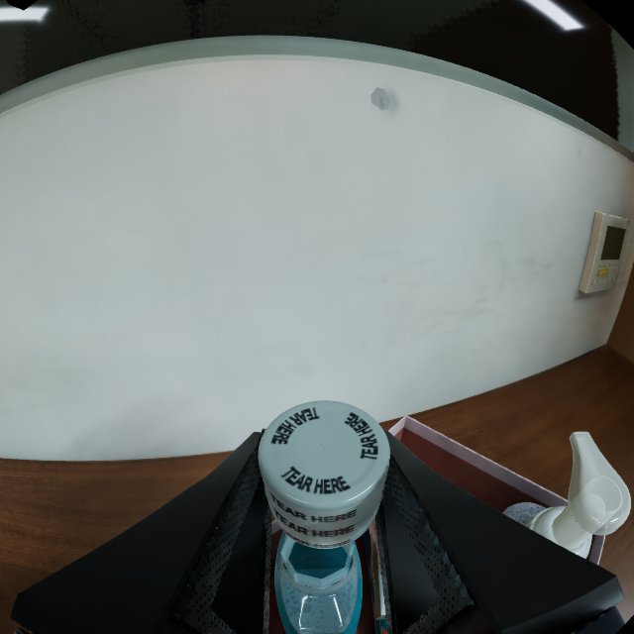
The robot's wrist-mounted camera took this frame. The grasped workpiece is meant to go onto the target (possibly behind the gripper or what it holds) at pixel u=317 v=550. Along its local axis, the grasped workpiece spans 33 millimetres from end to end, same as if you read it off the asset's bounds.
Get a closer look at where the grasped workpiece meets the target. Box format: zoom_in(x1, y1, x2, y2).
zoom_in(210, 380, 450, 620)
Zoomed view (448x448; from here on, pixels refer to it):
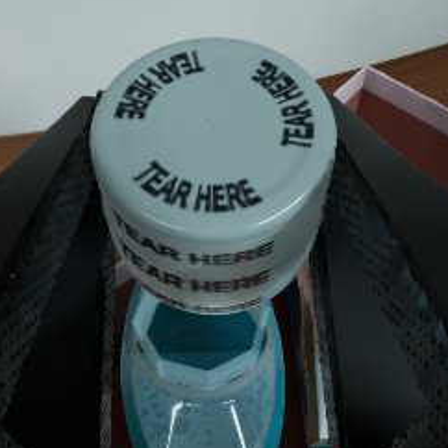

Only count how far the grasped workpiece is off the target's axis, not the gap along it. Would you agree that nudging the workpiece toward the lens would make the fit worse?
No

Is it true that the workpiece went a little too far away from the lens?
Yes

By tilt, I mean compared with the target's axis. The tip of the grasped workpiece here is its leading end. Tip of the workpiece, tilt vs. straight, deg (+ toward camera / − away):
-6°

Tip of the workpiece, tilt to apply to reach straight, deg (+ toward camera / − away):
6°
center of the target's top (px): (201, 317)
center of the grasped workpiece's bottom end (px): (214, 228)
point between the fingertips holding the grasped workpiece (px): (210, 119)
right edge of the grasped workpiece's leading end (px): (310, 224)
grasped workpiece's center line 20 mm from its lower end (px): (213, 172)
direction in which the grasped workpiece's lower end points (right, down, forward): [0.02, 0.84, 0.55]
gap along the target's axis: 26.8 mm
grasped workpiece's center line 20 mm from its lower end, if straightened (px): (215, 160)
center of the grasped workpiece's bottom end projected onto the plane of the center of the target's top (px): (213, 289)
